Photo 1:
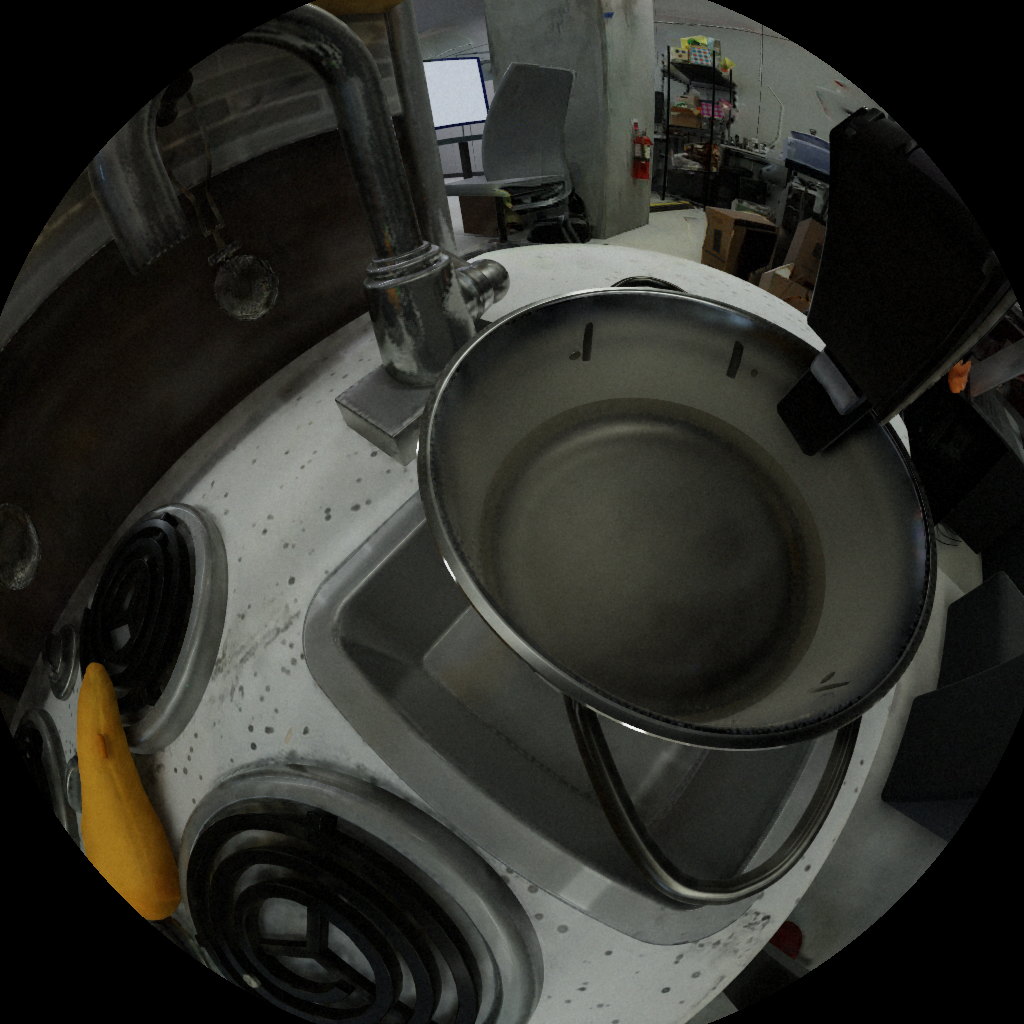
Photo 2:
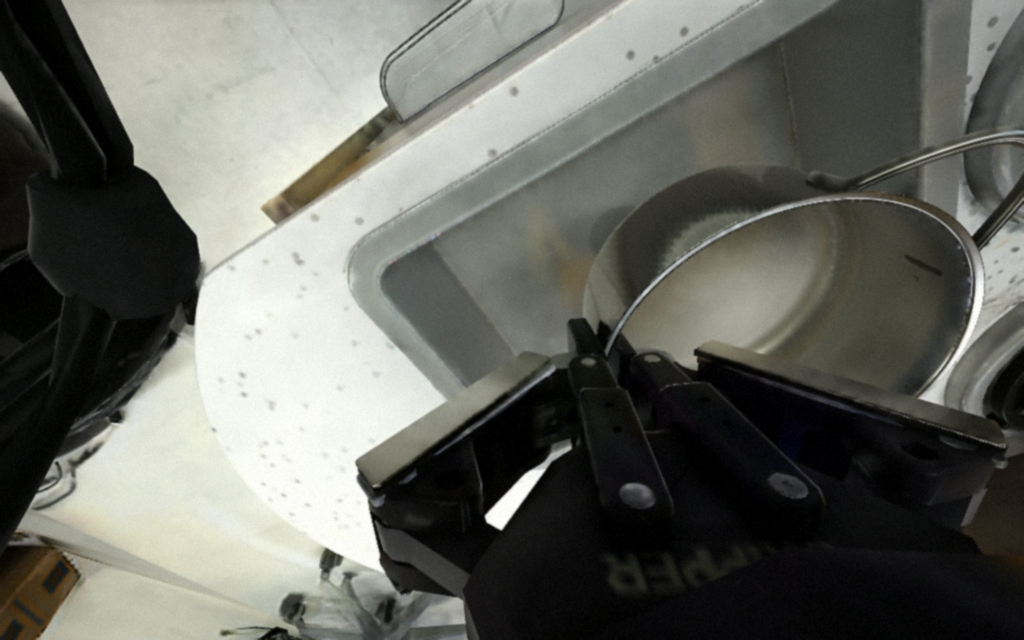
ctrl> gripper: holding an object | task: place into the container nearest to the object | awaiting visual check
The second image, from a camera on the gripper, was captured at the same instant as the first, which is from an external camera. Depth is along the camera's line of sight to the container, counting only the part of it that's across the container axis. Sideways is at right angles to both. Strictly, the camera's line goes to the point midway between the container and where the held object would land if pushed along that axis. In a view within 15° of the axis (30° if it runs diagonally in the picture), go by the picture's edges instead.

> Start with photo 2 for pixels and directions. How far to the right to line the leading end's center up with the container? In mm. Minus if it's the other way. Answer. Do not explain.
-16.9
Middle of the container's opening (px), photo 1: [692, 521]
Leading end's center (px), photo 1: [658, 548]
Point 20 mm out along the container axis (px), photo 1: [709, 488]
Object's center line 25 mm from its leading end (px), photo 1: [680, 507]
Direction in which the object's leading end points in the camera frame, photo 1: [0.07, 0.54, 0.84]
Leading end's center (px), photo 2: [703, 286]
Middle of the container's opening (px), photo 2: [661, 294]
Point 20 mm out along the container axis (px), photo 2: [676, 317]
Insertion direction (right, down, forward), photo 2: [-0.06, -0.57, 0.82]
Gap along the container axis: 1.5 mm
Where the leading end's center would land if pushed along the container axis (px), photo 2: [701, 285]
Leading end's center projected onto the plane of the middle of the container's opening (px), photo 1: [657, 550]
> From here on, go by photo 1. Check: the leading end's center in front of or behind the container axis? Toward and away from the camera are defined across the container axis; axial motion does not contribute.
In front
